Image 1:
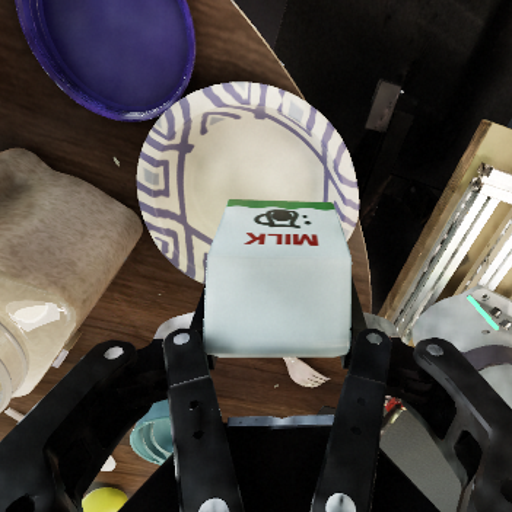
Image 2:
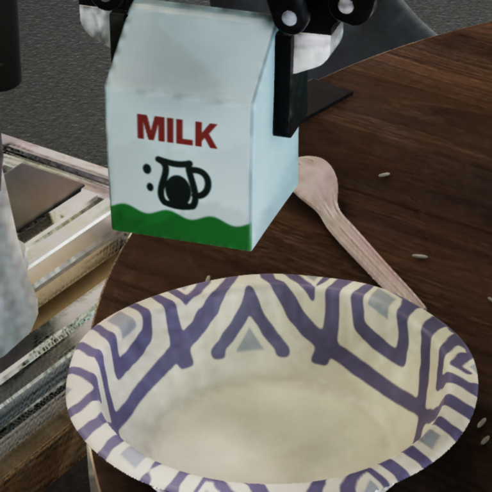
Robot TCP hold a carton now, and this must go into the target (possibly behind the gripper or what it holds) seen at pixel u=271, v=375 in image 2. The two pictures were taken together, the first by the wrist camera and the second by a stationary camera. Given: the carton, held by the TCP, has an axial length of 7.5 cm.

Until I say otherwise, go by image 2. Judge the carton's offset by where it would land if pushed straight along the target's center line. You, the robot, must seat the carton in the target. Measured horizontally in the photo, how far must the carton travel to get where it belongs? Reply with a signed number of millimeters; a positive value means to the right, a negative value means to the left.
+22.5 mm

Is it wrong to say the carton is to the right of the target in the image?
Yes

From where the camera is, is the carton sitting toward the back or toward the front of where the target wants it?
front

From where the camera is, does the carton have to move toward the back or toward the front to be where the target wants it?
back

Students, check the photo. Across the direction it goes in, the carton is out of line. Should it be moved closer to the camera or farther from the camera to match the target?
Farther
